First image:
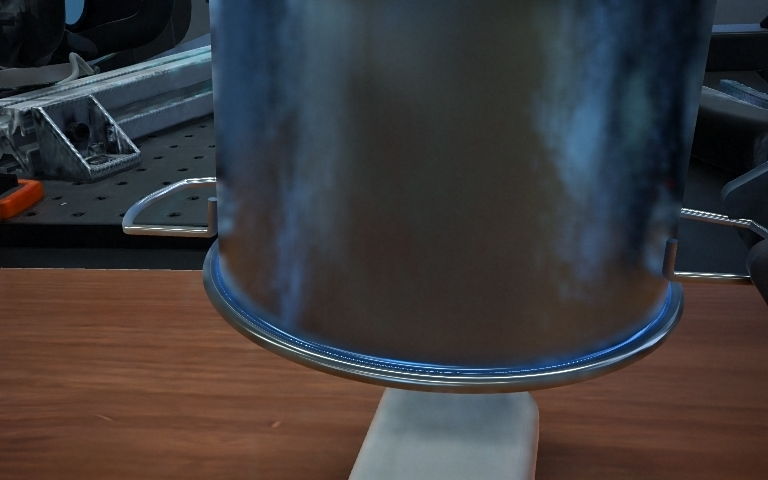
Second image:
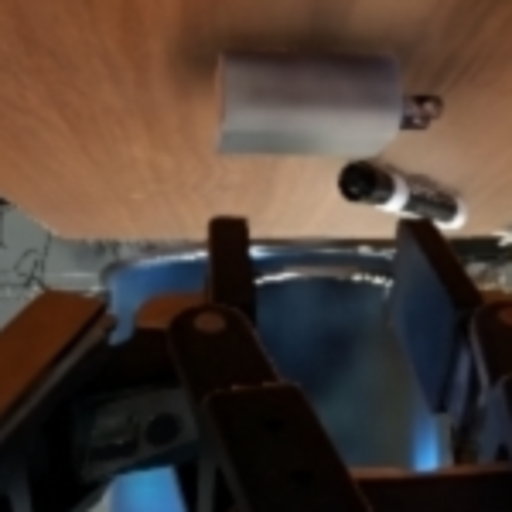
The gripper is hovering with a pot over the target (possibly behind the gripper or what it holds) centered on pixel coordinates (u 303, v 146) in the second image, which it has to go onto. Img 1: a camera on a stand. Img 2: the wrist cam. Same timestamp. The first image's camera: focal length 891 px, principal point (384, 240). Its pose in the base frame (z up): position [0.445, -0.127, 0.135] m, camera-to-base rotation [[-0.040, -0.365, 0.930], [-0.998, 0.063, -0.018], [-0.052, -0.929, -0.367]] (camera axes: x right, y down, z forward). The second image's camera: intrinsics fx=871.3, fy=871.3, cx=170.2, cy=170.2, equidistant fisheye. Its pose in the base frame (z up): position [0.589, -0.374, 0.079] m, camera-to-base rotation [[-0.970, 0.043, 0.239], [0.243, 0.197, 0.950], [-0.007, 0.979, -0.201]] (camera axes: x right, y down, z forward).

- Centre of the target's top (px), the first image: (443, 430)
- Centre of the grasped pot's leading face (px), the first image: (439, 271)
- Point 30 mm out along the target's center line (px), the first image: (439, 306)
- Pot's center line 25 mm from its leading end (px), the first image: (446, 158)
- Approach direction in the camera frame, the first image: [0.05, 0.93, 0.37]
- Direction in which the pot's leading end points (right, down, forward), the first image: [-0.03, 0.92, 0.39]
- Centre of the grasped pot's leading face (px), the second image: (280, 273)
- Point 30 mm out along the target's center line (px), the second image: (305, 255)
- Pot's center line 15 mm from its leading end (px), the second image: (281, 329)
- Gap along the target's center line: 35 mm
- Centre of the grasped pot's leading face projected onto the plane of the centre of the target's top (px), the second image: (278, 147)
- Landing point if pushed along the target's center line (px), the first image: (443, 413)

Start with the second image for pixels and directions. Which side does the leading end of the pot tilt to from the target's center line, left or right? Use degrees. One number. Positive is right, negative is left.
-0.8

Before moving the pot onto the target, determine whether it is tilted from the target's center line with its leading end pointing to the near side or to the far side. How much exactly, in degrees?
Far side, 4.8°

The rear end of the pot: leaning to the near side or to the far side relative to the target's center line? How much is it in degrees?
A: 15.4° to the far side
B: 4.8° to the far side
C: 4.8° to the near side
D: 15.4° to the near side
C

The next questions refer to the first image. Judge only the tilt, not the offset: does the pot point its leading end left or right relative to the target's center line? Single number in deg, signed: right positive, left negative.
-4.8
